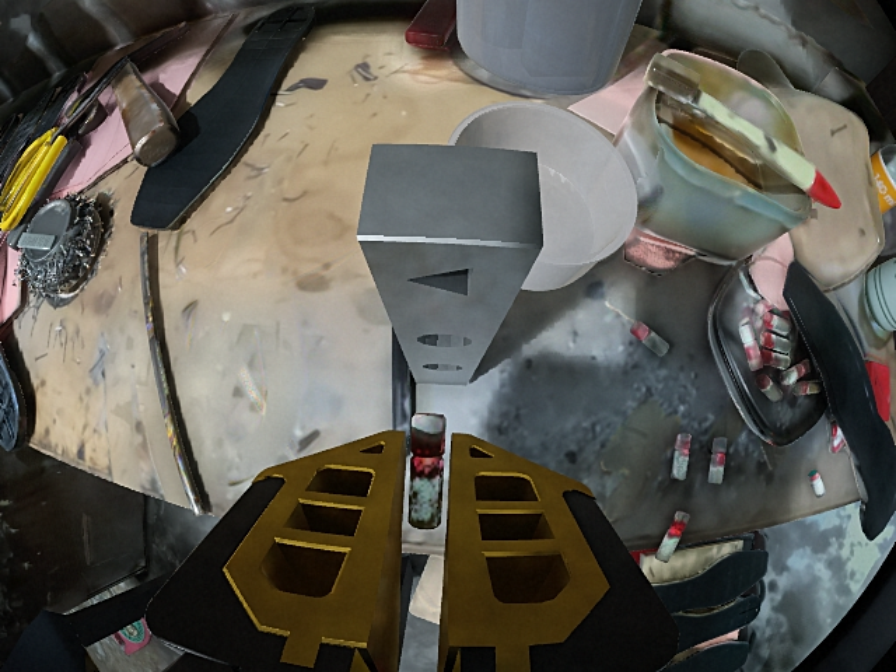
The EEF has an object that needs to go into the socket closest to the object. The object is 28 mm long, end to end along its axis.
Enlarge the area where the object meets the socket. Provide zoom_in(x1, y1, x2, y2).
zoom_in(300, 290, 570, 560)
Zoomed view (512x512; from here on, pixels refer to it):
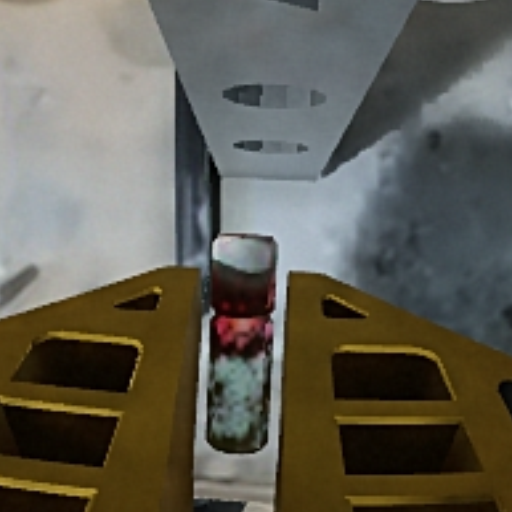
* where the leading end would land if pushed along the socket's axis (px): [253, 91]
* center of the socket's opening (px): [274, 97]

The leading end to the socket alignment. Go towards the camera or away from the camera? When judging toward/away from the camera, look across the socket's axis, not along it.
away

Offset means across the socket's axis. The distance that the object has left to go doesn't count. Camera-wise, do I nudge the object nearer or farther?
farther
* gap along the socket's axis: 0.0188 m

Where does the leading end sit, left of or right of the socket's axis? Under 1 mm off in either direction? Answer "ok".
left

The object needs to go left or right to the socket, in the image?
Right

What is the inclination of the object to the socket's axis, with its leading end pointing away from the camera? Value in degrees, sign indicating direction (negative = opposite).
-7

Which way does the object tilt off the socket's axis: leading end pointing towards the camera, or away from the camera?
towards

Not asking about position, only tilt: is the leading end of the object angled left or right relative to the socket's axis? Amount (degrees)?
0°
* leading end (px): [246, 235]
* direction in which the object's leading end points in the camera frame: [0.05, -0.99, 0.12]
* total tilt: 7°
